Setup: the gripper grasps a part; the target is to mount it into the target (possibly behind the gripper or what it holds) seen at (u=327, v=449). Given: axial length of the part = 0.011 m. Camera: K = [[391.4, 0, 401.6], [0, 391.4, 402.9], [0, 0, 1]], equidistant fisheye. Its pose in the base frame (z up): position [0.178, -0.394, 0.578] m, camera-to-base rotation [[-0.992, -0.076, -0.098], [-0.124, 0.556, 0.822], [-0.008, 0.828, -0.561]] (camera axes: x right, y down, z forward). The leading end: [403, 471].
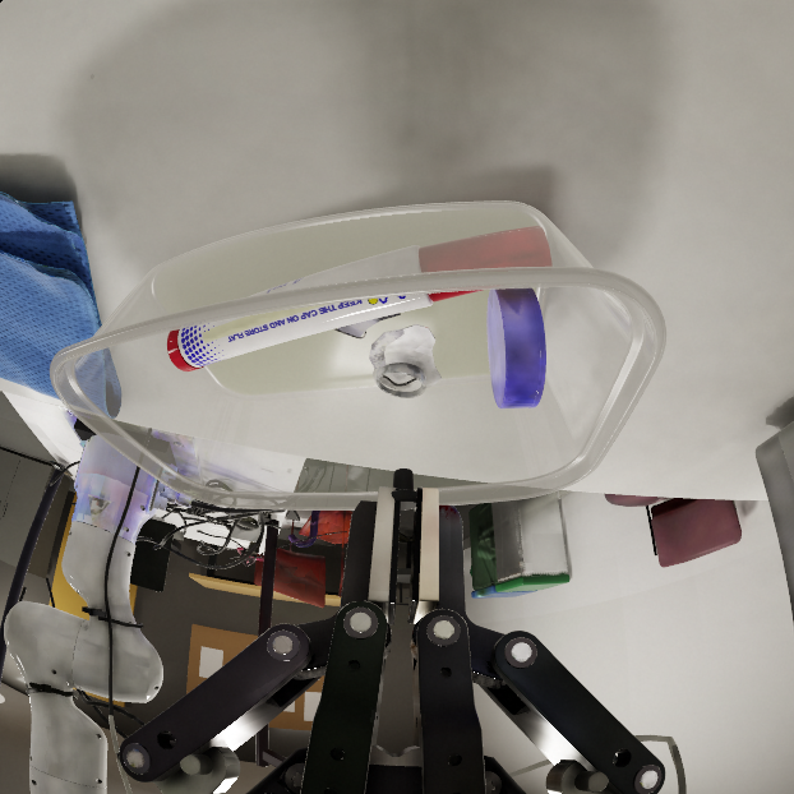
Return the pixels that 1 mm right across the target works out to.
3.4
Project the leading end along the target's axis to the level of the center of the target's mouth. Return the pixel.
[403, 463]
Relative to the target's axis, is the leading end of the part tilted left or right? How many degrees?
1 degree left
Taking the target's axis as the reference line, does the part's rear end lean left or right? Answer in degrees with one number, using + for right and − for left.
1
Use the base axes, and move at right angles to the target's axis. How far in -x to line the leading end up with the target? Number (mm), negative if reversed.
-23.1
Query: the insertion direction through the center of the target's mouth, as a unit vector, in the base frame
[0.00, 0.00, -1.00]
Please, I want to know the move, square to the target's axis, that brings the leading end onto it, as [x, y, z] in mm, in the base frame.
[23.1, -6.1, 0.0]
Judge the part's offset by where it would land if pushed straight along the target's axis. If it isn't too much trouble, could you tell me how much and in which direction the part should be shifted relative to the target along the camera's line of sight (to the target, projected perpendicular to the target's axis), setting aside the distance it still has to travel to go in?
6.5 mm toward the camera
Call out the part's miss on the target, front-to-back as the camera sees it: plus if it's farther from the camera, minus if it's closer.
+6.5 mm
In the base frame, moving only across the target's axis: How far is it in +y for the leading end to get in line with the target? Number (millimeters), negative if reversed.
-6.1
